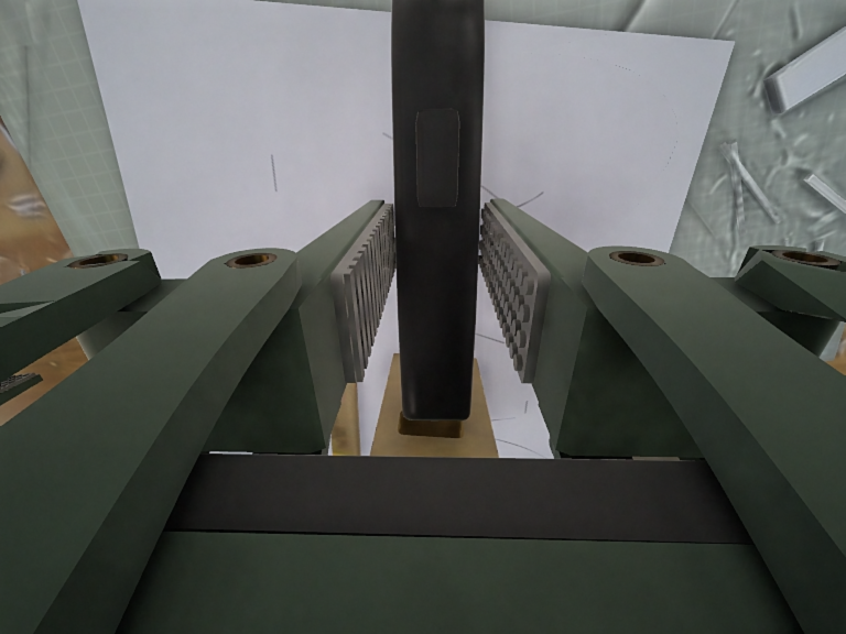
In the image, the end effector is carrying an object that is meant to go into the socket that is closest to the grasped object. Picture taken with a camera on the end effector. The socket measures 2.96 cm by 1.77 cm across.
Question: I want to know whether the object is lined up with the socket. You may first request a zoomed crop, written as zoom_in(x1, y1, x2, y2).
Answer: zoom_in(280, 170, 610, 500)
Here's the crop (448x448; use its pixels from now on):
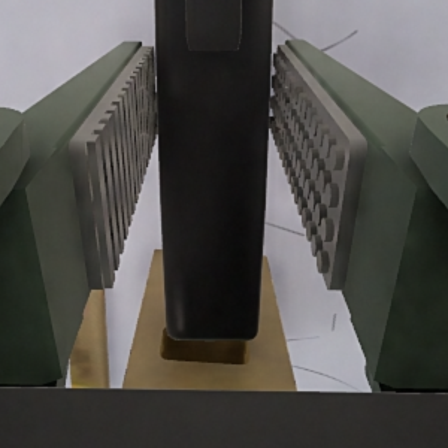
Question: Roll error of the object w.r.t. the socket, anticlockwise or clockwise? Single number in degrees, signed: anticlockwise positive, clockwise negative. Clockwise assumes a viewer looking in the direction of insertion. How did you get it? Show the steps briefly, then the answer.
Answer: Across its leading end, its midline runs from (168, 324) to (255, 324)
Matched to the socket, that would run from (168, 323) to (255, 324)
So it's rolled about 0°
=> 0
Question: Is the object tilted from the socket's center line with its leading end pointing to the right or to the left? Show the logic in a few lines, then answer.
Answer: Leading end at (212, 324)
50 mm back along its center line: (212, 185)
If it were straight, that would be at (223, 180)
The difference has a component of 10.8 px to the left
At about 3.54 px/mm, that's 10.8 / 3.54 = 3.1 mm
Its tail end leans asin(3.1 / 50) = 4° that way, so its leading end points to the right
=> Right
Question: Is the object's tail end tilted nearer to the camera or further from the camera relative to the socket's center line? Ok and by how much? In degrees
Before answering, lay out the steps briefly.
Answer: Leading end at (212, 324)
50 mm back along its center line: (212, 185)
If it were straight, that would be at (223, 180)
The difference has a component of 5.1 px nearer to the camera
At about 1.2 px/mm, that's 5.1 / 1.2 = 4.2 mm
Its tail end leans asin(4.2 / 50) = 5° that way, so its leading end points further from the camera
=> Nearer, 5°
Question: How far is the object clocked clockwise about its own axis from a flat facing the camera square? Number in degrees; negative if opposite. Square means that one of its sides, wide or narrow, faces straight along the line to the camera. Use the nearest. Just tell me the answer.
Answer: -1
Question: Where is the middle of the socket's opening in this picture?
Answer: (205, 344)
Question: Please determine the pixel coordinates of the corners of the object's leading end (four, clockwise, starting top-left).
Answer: (170, 307), (253, 307), (258, 343), (166, 342)
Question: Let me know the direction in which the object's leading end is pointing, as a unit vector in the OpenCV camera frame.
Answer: [0.02, 0.89, 0.45]
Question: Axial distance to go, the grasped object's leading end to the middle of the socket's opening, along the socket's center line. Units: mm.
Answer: 9.5 mm
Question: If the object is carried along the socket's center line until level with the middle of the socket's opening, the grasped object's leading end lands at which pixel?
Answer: (210, 347)
